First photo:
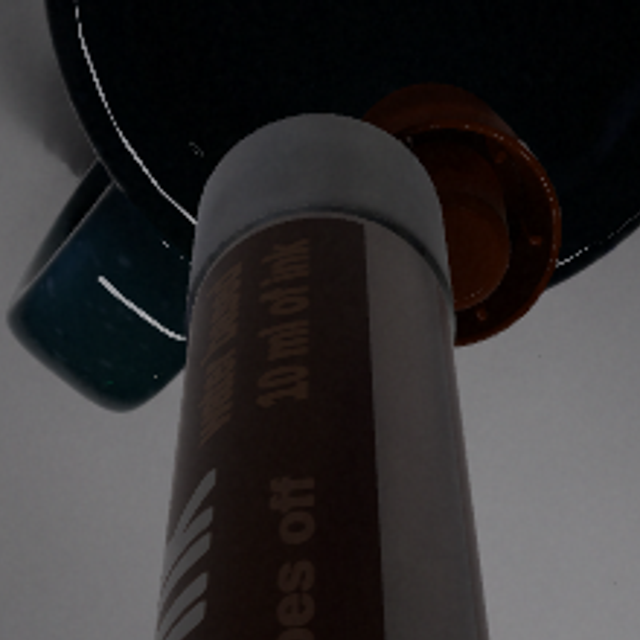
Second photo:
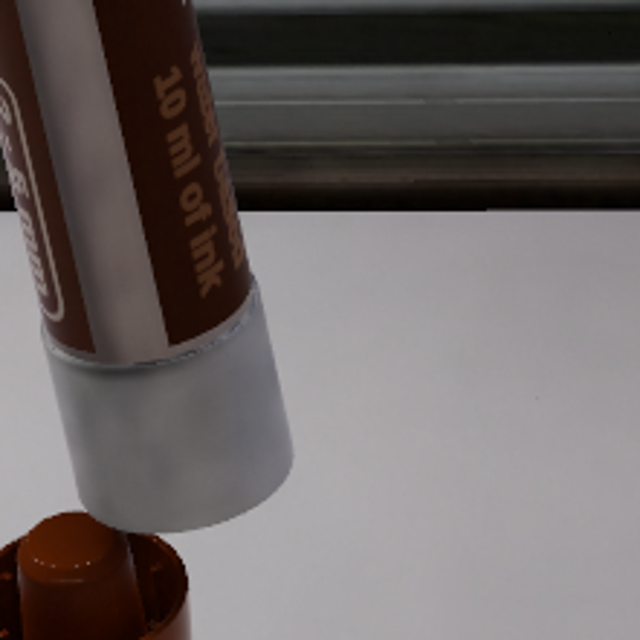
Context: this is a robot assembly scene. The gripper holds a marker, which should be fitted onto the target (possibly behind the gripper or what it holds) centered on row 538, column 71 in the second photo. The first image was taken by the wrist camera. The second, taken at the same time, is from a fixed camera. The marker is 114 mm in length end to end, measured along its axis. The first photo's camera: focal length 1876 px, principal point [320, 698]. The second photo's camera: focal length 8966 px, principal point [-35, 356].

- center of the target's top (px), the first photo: [450, 256]
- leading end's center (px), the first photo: [319, 232]
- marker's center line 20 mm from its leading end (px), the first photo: [320, 361]
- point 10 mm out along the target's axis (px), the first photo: [459, 295]
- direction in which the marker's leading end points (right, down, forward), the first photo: [0.00, -0.61, 0.79]
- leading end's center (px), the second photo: [186, 475]
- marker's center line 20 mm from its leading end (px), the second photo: [140, 266]
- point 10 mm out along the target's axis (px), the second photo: [57, 444]
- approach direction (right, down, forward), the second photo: [0.12, 0.77, 0.62]
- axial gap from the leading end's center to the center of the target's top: 3.3 mm
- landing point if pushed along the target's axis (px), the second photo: [190, 506]
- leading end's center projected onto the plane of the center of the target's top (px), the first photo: [319, 220]

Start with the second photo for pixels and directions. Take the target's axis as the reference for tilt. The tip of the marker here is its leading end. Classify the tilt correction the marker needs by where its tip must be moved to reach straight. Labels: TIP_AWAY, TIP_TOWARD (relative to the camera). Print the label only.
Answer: TIP_AWAY

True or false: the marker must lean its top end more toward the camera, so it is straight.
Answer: True

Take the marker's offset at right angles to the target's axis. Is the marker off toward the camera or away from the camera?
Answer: away from the camera

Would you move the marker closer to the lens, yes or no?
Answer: Yes

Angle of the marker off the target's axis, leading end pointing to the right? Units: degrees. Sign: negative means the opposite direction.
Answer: +4.3

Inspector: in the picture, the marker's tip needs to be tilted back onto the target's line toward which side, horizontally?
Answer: Left

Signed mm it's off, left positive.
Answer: -10.0 mm

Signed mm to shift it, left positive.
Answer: 10.0 mm

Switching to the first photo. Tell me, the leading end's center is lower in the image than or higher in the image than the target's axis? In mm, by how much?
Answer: 2.7 mm higher

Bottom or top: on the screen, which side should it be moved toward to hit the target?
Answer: bottom

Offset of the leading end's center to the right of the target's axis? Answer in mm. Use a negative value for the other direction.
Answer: -9.8
